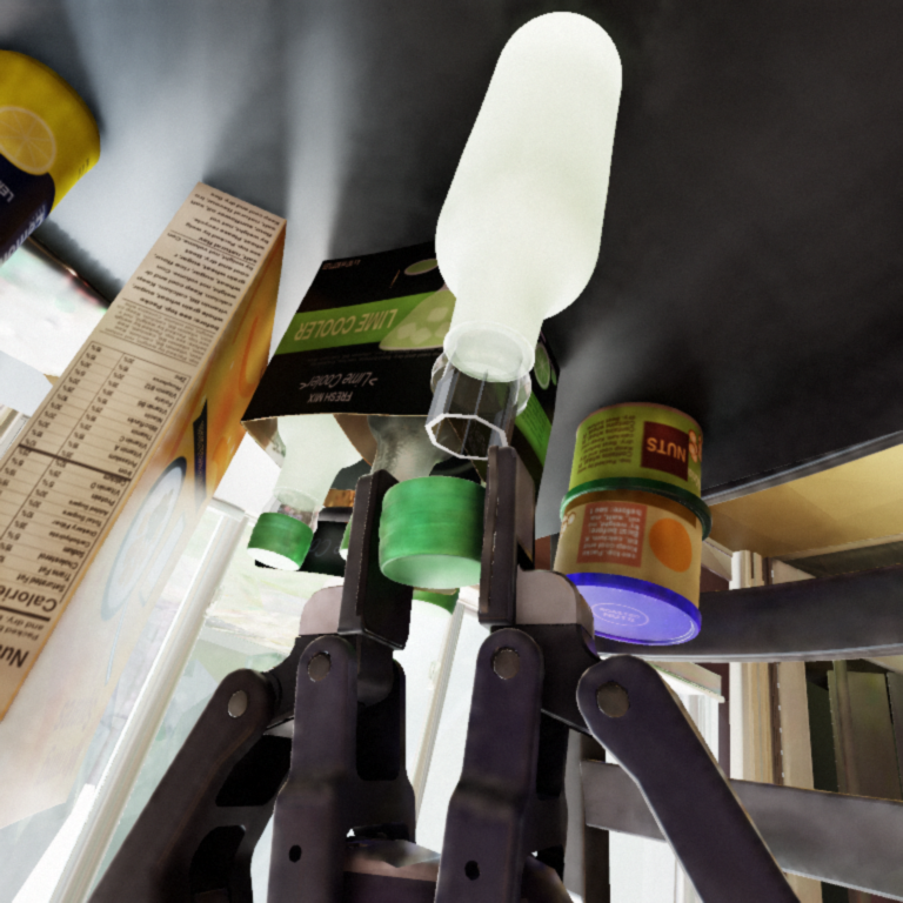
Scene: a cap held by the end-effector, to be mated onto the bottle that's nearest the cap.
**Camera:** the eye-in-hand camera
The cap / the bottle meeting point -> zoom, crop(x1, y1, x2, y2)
crop(320, 410, 580, 670)
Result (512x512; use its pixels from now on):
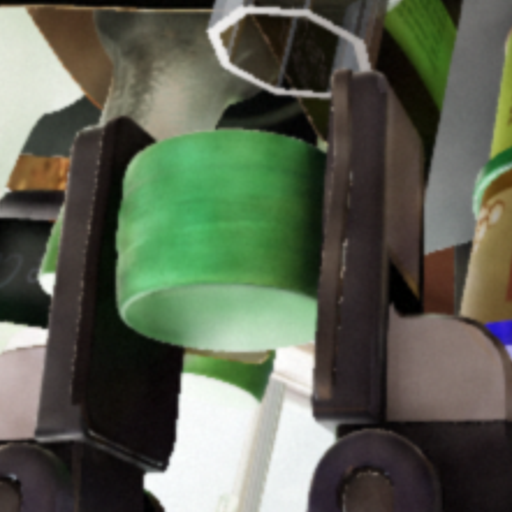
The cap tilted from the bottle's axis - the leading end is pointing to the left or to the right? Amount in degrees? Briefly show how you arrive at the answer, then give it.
Leading end at (236, 175)
10 mm back along its center line: (233, 255)
If it were straight, that would be at (215, 253)
The difference has a component of 18.3 px to the right
At about 8.91 px/mm, that's 18.3 / 8.91 = 2.1 mm
Its back end leans asin(2.1 / 10) = 12° that way, so its leading end points to the left
Answer: 12 deg left
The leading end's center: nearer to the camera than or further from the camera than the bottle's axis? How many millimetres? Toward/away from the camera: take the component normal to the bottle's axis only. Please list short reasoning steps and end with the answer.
Leading end at (236, 175), bottle at (289, 54)
Gap along the axis ≈ 17.3 mm
Pushed straight on, it lands at (268, 51)
Its miss has a component of 2.3 px further from the camera
Scale that way ≈ 4.16 px/mm
Offset = 2.3 / 4.16 = 0.6 mm
Answer: 0.6 mm further
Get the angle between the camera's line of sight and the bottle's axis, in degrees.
59
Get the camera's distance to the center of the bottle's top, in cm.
14.5 cm
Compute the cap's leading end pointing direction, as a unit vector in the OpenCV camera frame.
[0.02, -0.87, 0.50]
